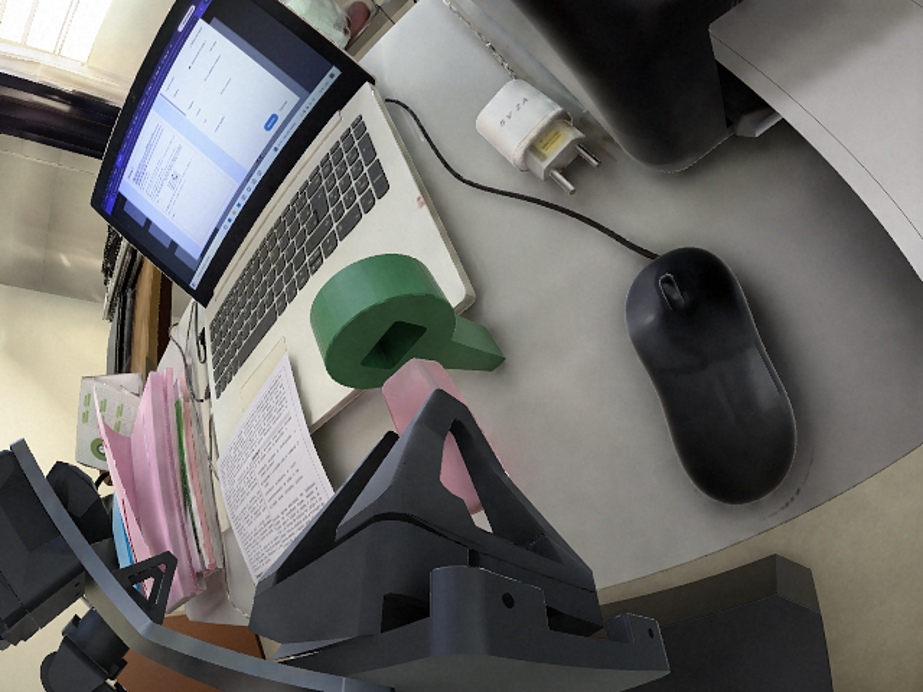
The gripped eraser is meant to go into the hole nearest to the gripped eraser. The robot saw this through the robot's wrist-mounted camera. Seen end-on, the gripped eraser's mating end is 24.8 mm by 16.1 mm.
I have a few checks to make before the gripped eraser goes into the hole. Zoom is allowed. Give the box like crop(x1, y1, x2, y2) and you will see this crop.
crop(240, 290, 560, 610)
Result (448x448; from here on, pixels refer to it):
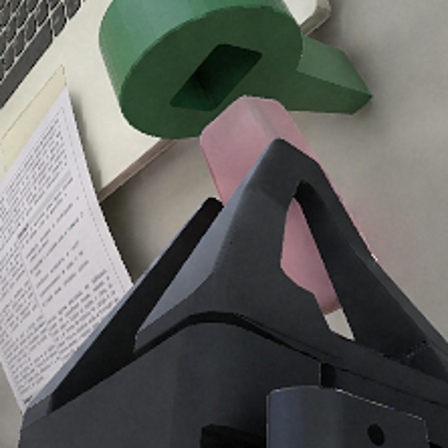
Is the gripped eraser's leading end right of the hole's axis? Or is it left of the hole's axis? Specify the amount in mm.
0.6 mm right
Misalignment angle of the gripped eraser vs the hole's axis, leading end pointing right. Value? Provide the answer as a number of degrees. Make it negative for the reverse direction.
0
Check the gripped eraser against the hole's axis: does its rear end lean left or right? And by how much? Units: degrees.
0°
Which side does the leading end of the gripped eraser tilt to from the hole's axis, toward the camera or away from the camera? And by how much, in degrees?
5° toward
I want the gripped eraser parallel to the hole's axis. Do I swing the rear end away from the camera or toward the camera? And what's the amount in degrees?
5° toward
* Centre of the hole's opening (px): (215, 79)
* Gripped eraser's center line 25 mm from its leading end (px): (274, 190)
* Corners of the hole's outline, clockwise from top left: (219, 42), (265, 53), (212, 112), (166, 106)
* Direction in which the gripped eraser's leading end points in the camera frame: [-0.46, -0.78, 0.42]
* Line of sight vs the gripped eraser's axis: 64°
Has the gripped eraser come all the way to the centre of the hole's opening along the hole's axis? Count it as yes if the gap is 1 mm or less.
No
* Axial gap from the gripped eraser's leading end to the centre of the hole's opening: 13.8 mm
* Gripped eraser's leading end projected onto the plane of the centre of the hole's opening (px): (217, 78)
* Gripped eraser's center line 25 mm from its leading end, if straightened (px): (273, 188)
